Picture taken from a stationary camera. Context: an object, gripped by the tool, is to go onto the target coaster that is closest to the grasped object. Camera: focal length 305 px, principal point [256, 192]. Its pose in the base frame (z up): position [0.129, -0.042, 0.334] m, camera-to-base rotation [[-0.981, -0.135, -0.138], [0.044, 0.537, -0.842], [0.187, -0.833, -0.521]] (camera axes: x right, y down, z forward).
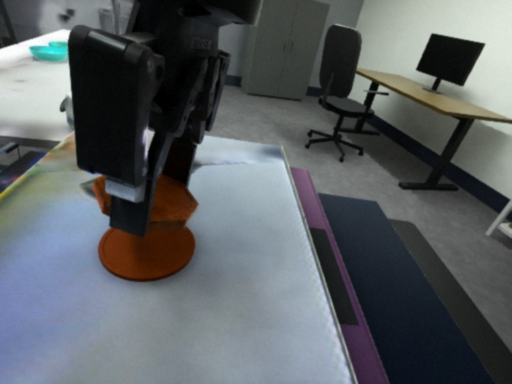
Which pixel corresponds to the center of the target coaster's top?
[149, 242]

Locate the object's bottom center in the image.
[147, 200]

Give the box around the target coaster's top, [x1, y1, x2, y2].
[98, 214, 194, 278]

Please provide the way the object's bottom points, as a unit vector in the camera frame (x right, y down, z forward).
[-0.39, 0.82, 0.42]

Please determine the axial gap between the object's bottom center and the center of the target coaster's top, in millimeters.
33.2 mm

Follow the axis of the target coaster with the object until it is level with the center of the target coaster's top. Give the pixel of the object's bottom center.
[147, 237]

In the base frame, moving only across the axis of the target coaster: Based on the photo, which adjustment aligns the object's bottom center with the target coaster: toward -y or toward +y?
+y

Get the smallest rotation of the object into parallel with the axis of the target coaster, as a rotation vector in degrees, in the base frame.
[-4, 12, 0]

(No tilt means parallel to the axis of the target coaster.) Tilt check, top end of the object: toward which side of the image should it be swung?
Left

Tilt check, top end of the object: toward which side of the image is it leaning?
Right

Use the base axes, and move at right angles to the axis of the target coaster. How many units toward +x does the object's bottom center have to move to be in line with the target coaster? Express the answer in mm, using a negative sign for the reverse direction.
-2.9

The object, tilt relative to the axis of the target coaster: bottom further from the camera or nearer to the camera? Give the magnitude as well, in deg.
nearer, 1.0°

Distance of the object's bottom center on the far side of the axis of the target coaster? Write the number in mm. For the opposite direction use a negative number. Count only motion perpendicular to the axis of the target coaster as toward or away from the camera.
5.8

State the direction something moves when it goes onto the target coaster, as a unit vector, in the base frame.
[0.00, 0.00, -1.00]
